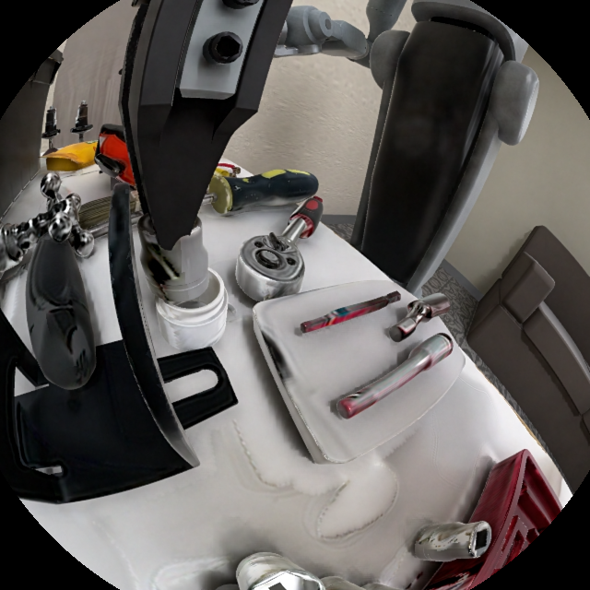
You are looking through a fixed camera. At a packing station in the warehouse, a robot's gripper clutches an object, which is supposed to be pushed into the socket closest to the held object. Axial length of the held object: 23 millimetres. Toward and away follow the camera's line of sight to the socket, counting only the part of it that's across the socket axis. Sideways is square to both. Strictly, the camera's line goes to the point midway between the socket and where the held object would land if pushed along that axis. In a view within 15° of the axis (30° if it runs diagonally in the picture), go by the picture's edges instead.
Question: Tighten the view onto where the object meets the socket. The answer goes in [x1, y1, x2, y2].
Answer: [100, 220, 240, 360]
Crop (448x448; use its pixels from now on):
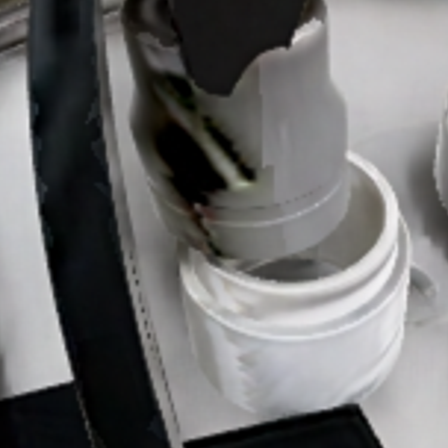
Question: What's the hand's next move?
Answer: Swing the object's tail end 4° right, pivoting on its leading end. Move the object 4 mm right and 2 mm away from the camera. Then guide it straight in.
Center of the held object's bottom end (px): [250, 197]
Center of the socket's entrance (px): [291, 206]
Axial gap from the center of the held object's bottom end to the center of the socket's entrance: 3 mm
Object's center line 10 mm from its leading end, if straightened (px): [249, 115]
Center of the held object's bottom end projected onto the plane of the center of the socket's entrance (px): [250, 217]
